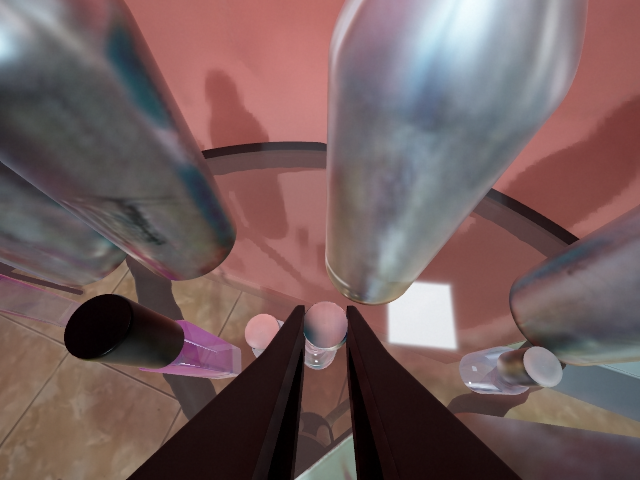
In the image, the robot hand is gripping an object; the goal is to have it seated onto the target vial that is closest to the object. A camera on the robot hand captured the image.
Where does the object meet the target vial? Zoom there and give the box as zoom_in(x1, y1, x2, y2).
zoom_in(270, 300, 370, 400)
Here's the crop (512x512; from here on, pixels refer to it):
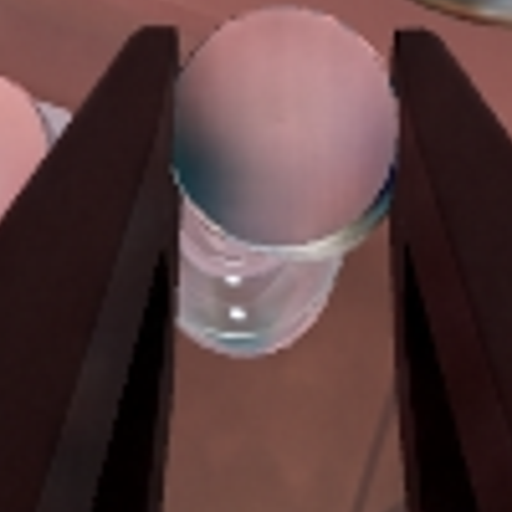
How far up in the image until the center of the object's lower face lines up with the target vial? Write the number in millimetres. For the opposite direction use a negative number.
0.0
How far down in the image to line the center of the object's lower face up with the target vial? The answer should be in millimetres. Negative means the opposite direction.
0.0
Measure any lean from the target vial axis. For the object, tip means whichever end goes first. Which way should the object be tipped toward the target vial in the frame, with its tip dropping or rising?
dropping
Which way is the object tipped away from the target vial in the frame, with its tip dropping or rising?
rising
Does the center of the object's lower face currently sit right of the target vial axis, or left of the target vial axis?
right
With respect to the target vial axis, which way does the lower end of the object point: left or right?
right
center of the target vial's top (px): [235, 195]
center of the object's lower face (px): [305, 154]
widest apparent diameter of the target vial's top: 133 px
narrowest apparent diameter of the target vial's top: 126 px
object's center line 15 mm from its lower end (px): [289, 135]
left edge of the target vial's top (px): [171, 195]
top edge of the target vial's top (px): [235, 130]
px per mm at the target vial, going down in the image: 10.8
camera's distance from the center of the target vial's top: 15.1 cm
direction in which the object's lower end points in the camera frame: [0.11, 0.38, 0.92]
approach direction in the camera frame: [0.01, 0.46, 0.89]
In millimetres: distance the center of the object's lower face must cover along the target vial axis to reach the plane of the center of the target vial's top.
Can't tell exactly when looking along the axis: probably 9 to 25 mm. A look from the side would settle it.
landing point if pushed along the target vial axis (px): [301, 195]
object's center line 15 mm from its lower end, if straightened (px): [309, 118]
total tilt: 7 degrees
